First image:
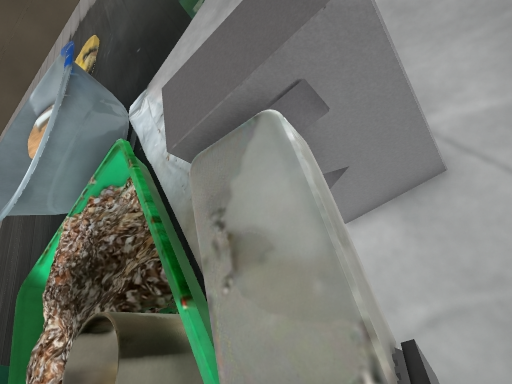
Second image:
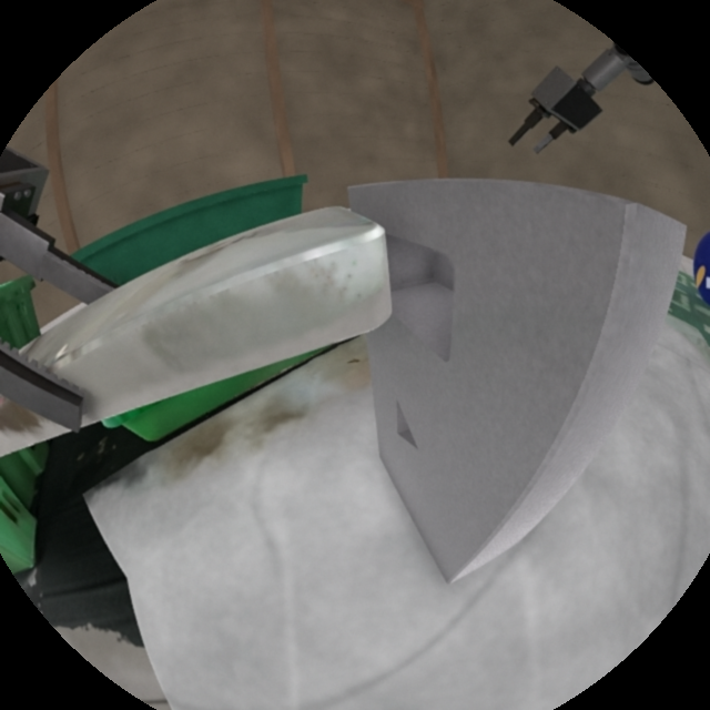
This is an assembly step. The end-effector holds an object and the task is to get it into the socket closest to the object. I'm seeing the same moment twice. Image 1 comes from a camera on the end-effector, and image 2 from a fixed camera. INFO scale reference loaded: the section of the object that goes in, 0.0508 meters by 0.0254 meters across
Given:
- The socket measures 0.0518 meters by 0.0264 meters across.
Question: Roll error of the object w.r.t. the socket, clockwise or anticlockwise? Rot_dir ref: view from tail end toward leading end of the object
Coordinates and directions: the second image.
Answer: clockwise

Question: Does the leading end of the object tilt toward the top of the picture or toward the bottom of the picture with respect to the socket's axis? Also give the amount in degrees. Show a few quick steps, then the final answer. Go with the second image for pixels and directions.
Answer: Leading end at (366, 251)
50 mm back along its center line: (209, 297)
If it were straight, that would be at (206, 292)
The difference has a component of 5.6 px toward the bottom of the picture
At about 3.31 px/mm, that's 5.6 / 3.31 = 1.7 mm
Its tail end leans asin(1.7 / 50) = 2° that way, so its leading end points toward the top of the picture
So: up, 2°

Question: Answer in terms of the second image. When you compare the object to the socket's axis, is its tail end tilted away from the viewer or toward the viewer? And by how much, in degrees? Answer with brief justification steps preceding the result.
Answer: Leading end at (366, 251)
50 mm back along its center line: (209, 297)
If it were straight, that would be at (206, 292)
The difference has a component of 2.0 px away from the viewer
At about 0.8 px/mm, that's 2.0 / 0.8 = 2.5 mm
Its tail end leans asin(2.5 / 50) = 3° that way, so its leading end points toward the viewer
So: away, 3°

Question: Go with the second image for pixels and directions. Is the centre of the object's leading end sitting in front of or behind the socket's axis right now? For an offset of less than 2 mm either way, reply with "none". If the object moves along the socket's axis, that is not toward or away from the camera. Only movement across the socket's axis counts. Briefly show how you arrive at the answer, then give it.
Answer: The second image: leading end at (366, 251), socket at (399, 281)
The first image: leading end at (243, 145), socket at (270, 130)
Let g be the gap along the axis, d the offset away from the second image's camera, and s the offset downward in the second image
s ≈ -10.7 mm
In the second image it looks 7.6 mm out along the axis: 0.91 g + 0.41 d + 0.03 s = 7.6
In the first image it looks -13.8 mm across the axis (right is positive): -0.77 d + 0.64 s = -13.8
Solving: g = 4.6 mm, d = 9.0 mm
So: behind

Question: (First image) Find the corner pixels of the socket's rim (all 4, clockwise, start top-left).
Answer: (211, 150), (301, 74), (331, 109), (247, 171)

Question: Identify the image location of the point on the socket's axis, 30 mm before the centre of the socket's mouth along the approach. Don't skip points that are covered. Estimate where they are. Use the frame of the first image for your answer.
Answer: (289, 180)

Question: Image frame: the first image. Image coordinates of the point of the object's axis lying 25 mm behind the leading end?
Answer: (256, 191)

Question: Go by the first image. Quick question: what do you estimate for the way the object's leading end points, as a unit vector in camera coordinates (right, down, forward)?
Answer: [-0.23, -0.83, 0.51]

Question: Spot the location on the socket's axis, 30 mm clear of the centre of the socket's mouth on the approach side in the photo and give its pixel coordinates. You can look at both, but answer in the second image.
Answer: (296, 306)

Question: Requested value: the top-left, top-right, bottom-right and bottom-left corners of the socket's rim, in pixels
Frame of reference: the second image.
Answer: (363, 227), (454, 256), (449, 365), (370, 294)

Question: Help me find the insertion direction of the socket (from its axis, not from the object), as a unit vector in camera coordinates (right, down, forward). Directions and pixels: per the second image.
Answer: [0.94, -0.28, 0.20]

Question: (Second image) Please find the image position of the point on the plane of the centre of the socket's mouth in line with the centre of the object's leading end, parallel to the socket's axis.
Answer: (380, 249)

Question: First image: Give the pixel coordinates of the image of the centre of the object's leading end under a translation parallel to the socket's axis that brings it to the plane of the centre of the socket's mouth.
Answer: (241, 138)

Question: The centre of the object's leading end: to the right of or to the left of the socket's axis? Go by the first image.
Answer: left

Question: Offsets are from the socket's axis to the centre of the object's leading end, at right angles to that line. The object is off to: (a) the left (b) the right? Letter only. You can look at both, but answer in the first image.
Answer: a

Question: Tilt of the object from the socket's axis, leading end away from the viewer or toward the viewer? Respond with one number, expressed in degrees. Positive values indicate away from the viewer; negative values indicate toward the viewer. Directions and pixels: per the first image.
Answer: -3
